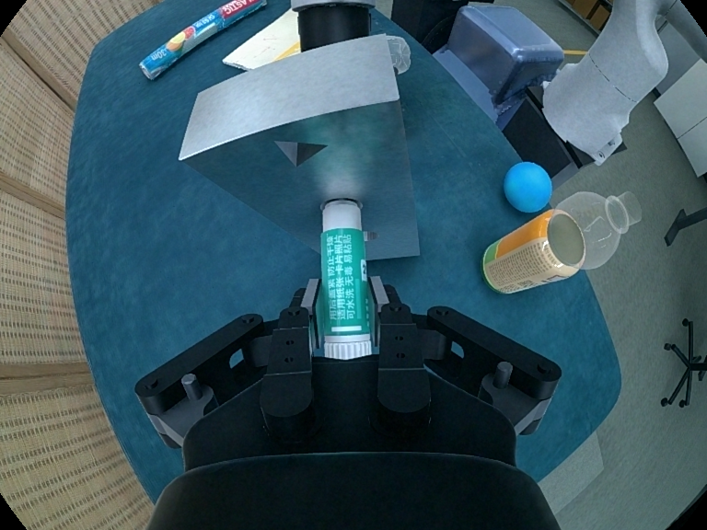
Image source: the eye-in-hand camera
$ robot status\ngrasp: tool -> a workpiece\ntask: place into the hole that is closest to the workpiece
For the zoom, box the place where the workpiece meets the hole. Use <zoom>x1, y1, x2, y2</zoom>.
<zoom>210, 170, 410, 370</zoom>
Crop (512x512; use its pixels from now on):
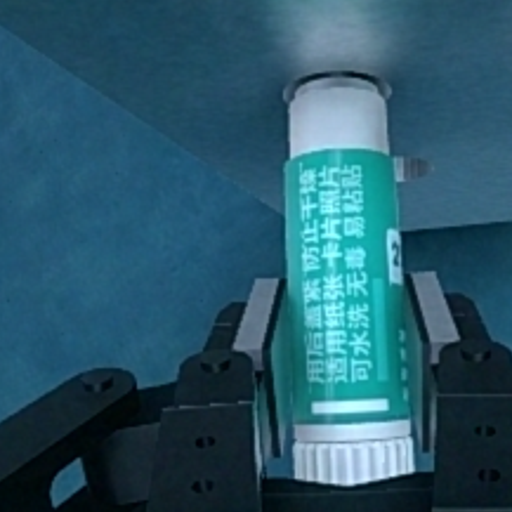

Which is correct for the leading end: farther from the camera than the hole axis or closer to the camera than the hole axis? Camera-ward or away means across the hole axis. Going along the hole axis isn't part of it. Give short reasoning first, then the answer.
Leading end at [336, 93], hole at [336, 94]
Gap along the axis ≈ 1.5 mm
Pushed straight in, it lands at [336, 87]
Its miss has a component of 7.1 px closer to the camera
Scale that way ≈ 1.78 px/mm
Offset = 7.1 / 1.78 = 4.0 mm
=> Closer

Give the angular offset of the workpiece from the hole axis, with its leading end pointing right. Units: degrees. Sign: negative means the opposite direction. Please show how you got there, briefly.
Leading end at [336, 93]
50 mm back along its center line: [346, 317]
If it were straight, that would be at [344, 317]
The difference has a component of 1.8 px right
At about 4.82 px/mm, that's 1.8 / 4.82 = 0.4 mm
Its back end leans asin(0.4 / 50) = 0° that way
=> 0

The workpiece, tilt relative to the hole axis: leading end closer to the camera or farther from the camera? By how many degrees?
Closer, 1 deg

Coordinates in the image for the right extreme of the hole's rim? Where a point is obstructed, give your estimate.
[391, 92]

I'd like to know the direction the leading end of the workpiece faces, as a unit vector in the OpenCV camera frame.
[-0.05, -0.98, 0.19]

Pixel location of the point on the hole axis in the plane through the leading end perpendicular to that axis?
[337, 100]
